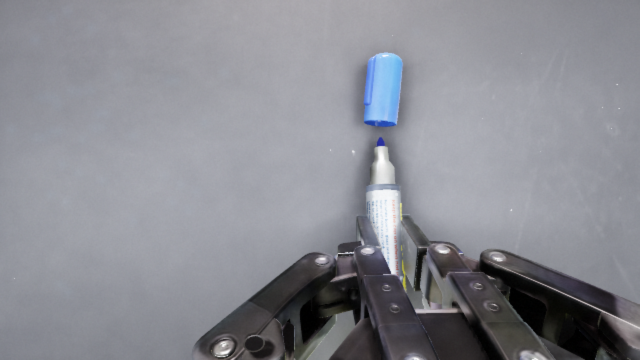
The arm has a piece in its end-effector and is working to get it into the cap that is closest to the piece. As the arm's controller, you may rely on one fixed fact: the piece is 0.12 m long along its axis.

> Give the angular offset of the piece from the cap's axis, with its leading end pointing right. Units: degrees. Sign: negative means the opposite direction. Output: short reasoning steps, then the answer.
Leading end at (380,137)
50 mm back along its center line: (384,230)
If it were straight, that would be at (371,228)
The difference has a component of 12.9 px right
At about 1.93 px/mm, that's 12.9 / 1.93 = 6.7 mm
Its rear end leans asin(6.7 / 50) = 8° that way, so its leading end points left
=> -8
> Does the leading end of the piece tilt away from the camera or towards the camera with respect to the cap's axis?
away
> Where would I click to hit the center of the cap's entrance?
(380,123)
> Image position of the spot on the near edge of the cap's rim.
(380,121)
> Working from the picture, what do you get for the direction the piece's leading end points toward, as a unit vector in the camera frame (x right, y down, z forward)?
[-0.01, -0.98, 0.21]
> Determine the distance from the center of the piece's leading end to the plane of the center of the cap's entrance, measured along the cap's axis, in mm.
7.0 mm
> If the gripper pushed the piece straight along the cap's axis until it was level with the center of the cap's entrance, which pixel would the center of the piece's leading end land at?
(381,124)
